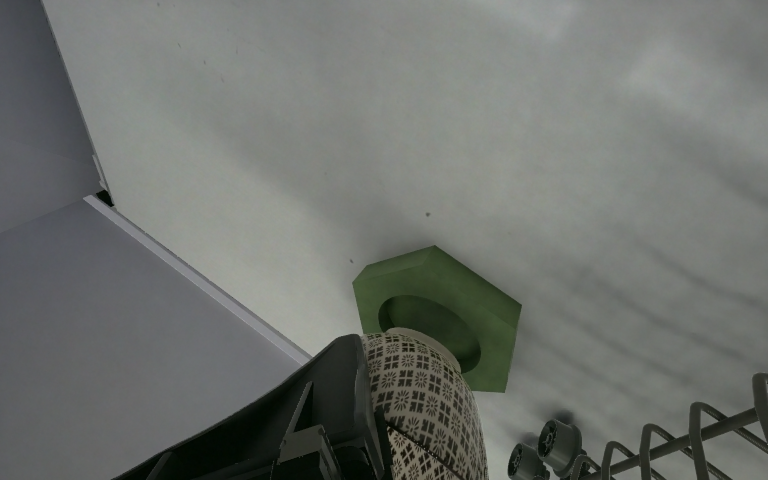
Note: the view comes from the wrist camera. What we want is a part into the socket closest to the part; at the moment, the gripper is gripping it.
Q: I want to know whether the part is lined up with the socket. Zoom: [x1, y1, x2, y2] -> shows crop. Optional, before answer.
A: [300, 250, 530, 480]
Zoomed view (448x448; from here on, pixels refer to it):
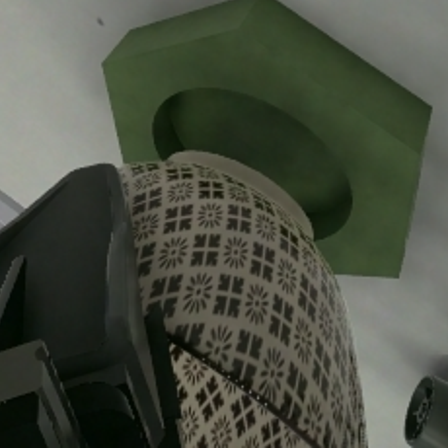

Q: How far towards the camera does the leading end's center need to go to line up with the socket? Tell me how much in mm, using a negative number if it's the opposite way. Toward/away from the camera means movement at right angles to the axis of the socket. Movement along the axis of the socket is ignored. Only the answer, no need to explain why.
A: -10.7

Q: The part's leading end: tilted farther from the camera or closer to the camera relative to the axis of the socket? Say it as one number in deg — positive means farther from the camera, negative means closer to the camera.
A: -6.4

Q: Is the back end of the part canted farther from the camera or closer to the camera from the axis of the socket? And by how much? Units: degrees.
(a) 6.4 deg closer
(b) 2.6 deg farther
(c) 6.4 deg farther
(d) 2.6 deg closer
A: c
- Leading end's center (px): [235, 202]
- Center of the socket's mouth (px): [245, 169]
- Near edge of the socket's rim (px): [275, 106]
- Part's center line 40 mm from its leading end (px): [181, 317]
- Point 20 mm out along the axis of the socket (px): [223, 212]
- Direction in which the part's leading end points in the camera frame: [0.47, -0.62, 0.63]
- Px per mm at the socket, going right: 2.8
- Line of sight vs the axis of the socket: 55.1 deg
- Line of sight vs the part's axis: 64.4 deg

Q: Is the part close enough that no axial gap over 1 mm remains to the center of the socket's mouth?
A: No
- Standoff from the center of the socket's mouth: 20.8 mm
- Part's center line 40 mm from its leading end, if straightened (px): [182, 311]
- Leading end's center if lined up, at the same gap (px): [222, 214]
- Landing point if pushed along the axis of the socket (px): [258, 156]
